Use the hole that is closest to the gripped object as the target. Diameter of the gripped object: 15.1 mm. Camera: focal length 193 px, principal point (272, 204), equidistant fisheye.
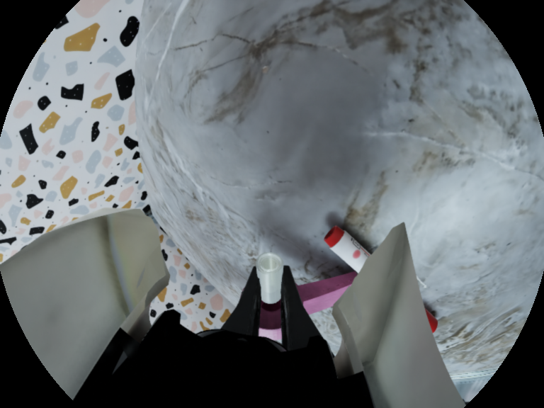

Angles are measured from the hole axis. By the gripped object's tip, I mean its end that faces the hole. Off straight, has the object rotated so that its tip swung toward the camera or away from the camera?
Toward the camera
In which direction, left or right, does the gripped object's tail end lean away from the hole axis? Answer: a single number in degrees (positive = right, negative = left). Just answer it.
2
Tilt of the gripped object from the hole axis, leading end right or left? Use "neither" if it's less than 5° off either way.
neither
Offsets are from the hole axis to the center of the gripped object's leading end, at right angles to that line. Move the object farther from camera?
Yes
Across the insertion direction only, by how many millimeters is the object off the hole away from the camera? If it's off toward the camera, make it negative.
-1.5 mm
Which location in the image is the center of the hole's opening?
(271, 299)
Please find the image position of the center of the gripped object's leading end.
(270, 294)
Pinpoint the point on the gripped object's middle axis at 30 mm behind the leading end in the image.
(269, 269)
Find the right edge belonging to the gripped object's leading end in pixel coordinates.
(281, 293)
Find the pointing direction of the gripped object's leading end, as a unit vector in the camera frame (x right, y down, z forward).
[0.01, 0.82, 0.58]
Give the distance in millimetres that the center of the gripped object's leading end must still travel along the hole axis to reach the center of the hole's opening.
15.1 mm
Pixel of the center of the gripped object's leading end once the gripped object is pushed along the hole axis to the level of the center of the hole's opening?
(271, 301)
